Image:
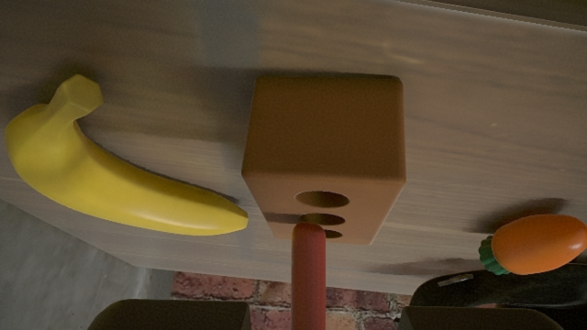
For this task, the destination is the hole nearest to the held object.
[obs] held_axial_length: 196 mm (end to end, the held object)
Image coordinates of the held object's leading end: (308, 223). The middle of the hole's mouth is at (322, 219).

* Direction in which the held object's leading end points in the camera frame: [0.10, -0.90, 0.43]
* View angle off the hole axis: 75°
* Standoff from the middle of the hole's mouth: 1.7 mm
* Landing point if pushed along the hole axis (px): (308, 220)
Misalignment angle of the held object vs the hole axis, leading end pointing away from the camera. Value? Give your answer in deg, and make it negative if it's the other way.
2
